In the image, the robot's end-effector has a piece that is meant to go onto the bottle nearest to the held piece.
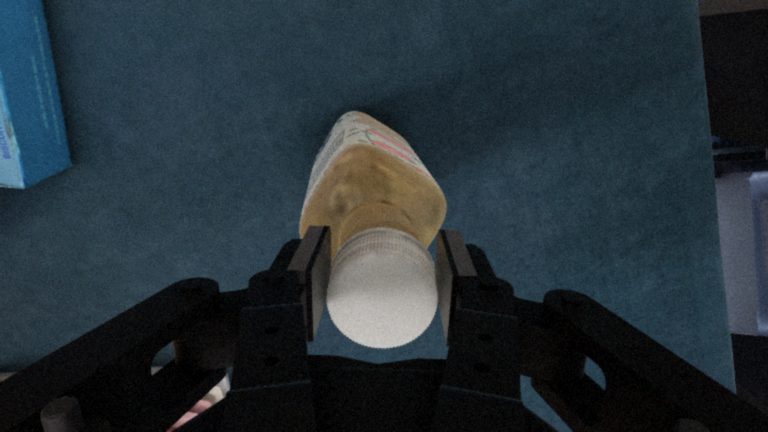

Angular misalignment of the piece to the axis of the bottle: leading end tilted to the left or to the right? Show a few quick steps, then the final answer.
Leading end at [382, 276]
10 mm back along its center line: [382, 289]
If it were straight, that would be at [385, 289]
The difference has a component of 3.0 px to the left
At about 2.94 px/mm, that's 3.0 / 2.94 = 1.0 mm
Its rear end leans asin(1.0 / 10) = 6° that way, so its leading end points to the right
Final answer: right
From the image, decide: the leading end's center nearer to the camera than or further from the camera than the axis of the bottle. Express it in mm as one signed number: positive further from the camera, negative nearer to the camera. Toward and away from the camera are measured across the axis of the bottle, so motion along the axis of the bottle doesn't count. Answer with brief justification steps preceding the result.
Leading end at [382, 276], bottle at [381, 259]
Gap along the axis ≈ 7.5 mm
Pushed straight on, it lands at [381, 267]
Its miss has a component of 7.5 px further from the camera
Scale that way ≈ 2.42 px/mm
Offset = 7.5 / 2.42 = 3.1 mm
Final answer: 3.1
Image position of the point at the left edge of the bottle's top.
[338, 268]
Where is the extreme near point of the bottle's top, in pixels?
[373, 219]
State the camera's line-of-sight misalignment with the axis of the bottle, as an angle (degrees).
25°
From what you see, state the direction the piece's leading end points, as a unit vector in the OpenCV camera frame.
[0.02, -0.33, 0.95]
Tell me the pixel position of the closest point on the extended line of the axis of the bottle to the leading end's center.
[383, 268]
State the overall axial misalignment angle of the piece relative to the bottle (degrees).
6°
